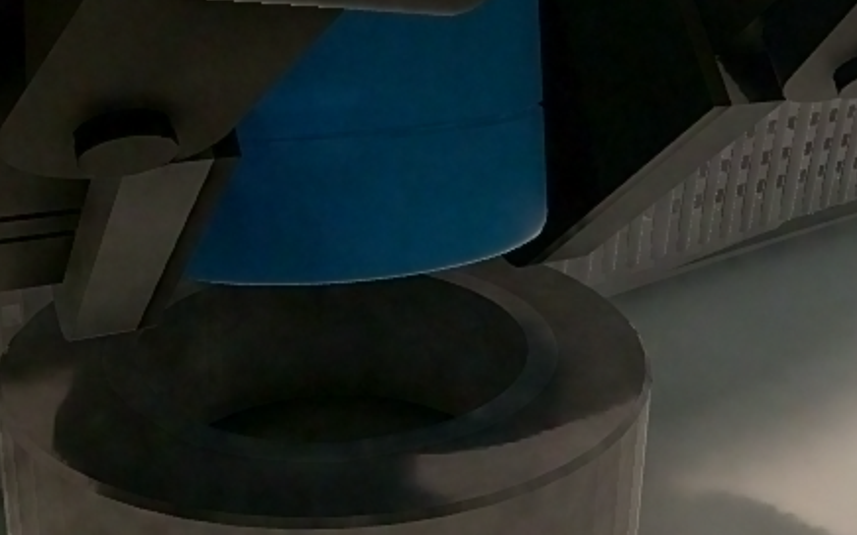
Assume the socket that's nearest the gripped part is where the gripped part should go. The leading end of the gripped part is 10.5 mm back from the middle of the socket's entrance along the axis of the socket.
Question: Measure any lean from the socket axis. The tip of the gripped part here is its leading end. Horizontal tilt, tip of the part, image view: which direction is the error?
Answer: Right

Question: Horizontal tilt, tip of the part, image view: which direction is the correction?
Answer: Left

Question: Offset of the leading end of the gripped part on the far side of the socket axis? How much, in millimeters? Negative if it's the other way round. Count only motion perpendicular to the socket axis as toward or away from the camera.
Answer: -3

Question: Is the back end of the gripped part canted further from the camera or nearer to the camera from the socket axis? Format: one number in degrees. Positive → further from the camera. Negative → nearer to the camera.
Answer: 11

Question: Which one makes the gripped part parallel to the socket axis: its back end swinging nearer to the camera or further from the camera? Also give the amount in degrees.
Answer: nearer, 11 degrees
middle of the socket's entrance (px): [336, 341]
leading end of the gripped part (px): [357, 245]
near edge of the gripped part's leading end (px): [354, 287]
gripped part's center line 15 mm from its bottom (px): [341, 67]
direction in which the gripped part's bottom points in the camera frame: [0.06, 0.98, 0.17]
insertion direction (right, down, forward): [-0.06, 0.94, 0.34]
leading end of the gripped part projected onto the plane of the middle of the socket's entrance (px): [356, 356]
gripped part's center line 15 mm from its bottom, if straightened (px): [358, 72]
